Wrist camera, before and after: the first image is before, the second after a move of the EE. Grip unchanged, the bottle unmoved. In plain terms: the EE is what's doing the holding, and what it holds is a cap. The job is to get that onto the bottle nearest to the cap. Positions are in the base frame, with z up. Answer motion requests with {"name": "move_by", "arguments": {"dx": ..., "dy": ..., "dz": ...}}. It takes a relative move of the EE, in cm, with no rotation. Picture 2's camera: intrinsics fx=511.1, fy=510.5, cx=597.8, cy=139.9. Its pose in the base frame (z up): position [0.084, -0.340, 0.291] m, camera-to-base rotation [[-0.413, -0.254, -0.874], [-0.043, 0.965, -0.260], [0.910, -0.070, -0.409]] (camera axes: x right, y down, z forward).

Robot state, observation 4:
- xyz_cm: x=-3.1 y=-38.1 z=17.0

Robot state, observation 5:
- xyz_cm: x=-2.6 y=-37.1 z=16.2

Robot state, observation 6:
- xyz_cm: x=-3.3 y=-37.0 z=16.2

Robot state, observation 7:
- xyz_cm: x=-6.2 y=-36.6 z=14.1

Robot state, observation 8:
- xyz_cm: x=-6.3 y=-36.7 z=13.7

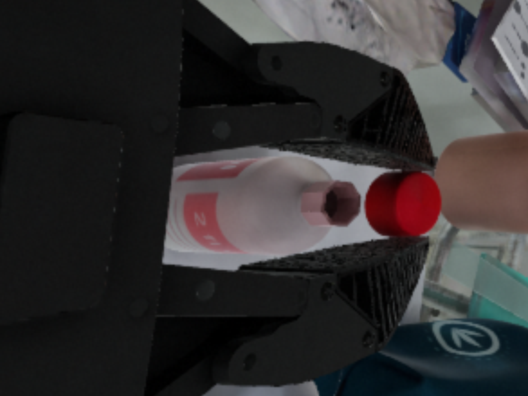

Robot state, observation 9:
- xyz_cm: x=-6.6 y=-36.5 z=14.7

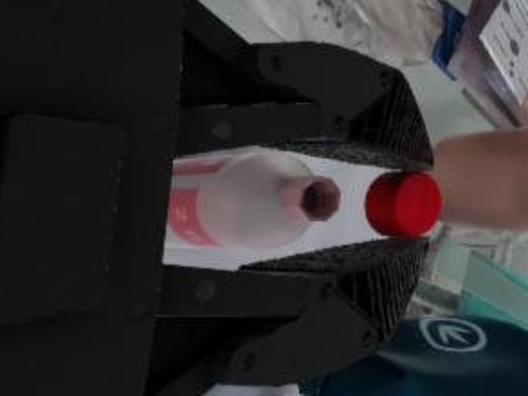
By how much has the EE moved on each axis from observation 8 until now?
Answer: x=-0.3 y=0.2 z=1.0
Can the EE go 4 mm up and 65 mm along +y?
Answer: {"name": "move_by", "arguments": {"dx": 0.0, "dy": 6.5, "dz": 0.4}}
